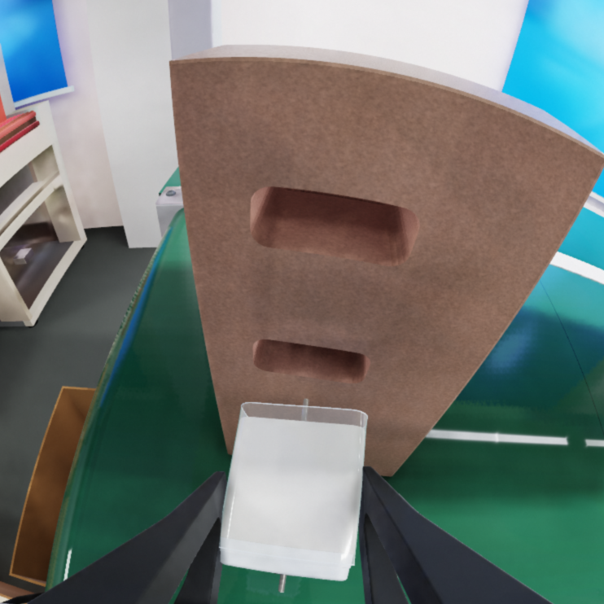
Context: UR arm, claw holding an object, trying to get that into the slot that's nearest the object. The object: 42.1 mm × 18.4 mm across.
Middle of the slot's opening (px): x=310, y=362
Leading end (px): x=306, y=399
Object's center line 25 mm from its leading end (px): x=297, y=470
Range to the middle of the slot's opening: 13.7 cm
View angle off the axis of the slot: 52.0 degrees
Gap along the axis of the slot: 0.016 m
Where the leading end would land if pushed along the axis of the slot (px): x=311, y=362
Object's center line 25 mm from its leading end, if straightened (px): x=297, y=467
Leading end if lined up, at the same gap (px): x=305, y=399
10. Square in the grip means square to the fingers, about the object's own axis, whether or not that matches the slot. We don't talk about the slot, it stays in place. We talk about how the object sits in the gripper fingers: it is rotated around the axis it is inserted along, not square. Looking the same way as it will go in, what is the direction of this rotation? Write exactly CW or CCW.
CCW
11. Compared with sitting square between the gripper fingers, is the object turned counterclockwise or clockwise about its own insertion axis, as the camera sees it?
Counterclockwise
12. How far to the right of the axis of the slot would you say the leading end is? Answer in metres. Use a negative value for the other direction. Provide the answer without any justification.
0.000
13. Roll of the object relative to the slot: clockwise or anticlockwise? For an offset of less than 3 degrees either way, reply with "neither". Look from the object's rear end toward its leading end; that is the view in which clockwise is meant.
Anticlockwise
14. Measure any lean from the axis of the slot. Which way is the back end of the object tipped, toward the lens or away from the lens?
Away from the lens
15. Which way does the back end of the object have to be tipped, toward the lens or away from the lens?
Toward the lens
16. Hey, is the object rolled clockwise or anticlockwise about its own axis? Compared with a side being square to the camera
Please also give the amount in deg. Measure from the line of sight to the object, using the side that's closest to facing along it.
8.2 degrees anticlockwise
